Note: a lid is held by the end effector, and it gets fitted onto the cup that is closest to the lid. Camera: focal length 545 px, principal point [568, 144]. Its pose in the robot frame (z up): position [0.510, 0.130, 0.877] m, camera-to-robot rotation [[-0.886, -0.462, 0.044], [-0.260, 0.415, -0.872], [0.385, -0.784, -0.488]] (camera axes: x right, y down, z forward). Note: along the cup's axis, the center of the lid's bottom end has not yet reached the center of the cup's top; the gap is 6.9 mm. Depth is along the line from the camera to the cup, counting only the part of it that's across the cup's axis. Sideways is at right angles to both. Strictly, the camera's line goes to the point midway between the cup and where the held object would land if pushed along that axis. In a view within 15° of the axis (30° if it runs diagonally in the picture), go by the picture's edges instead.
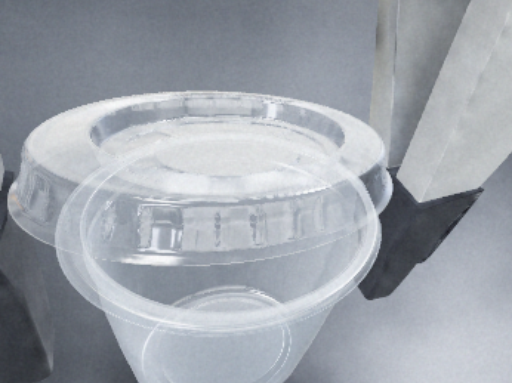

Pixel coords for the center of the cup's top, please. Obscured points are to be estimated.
[242, 212]
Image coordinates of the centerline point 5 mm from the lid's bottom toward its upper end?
[230, 148]
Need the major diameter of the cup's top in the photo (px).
330 px
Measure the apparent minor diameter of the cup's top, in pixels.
199 px
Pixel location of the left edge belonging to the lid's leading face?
[16, 179]
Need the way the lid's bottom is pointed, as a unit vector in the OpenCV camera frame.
[-0.20, 0.93, 0.31]
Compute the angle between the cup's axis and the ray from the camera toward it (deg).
46°
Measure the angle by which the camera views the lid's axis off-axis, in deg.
65°
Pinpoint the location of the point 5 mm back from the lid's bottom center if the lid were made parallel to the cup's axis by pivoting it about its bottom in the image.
[232, 153]
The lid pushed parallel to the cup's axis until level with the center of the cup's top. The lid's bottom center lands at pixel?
[226, 212]
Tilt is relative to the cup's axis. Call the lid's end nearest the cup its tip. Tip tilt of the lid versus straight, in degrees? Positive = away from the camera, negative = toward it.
-16°
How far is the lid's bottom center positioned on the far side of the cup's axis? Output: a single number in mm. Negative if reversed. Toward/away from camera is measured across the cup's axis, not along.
0.0
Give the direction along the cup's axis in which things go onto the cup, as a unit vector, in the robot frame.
[0.00, 0.00, -1.00]
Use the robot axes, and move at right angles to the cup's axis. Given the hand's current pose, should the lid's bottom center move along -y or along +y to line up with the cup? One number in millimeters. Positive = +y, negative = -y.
-1.4
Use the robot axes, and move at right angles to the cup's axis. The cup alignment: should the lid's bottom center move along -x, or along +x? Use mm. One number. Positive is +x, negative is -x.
-1.6
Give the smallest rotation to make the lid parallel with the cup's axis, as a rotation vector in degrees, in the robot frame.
[-10, -14, 0]
